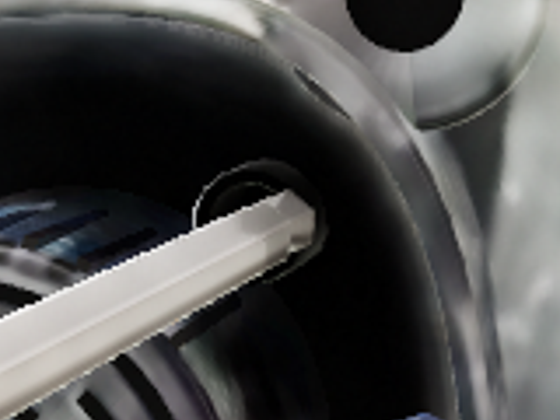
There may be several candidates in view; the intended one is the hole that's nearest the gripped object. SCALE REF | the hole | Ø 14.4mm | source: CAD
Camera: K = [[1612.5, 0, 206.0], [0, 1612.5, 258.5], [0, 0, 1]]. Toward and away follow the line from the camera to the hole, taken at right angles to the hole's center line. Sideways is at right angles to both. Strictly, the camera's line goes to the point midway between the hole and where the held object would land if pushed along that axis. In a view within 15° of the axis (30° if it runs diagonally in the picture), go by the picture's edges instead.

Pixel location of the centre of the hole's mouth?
(248, 227)

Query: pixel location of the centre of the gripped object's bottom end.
(293, 218)

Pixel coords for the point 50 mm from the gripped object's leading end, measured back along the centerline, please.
(174, 279)

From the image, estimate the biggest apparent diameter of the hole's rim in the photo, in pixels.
91 px

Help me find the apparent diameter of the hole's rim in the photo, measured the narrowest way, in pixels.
86 px

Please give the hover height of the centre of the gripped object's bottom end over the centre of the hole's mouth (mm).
2 mm

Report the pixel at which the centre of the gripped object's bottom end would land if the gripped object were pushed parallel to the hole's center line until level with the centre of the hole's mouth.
(296, 217)

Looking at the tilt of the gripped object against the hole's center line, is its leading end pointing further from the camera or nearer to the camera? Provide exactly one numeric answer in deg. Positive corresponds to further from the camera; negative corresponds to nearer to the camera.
-6.9

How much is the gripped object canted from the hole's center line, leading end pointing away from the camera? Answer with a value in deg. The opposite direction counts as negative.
-6.9

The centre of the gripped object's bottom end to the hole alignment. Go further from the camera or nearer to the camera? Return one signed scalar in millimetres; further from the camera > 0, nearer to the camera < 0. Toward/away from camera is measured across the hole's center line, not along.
8
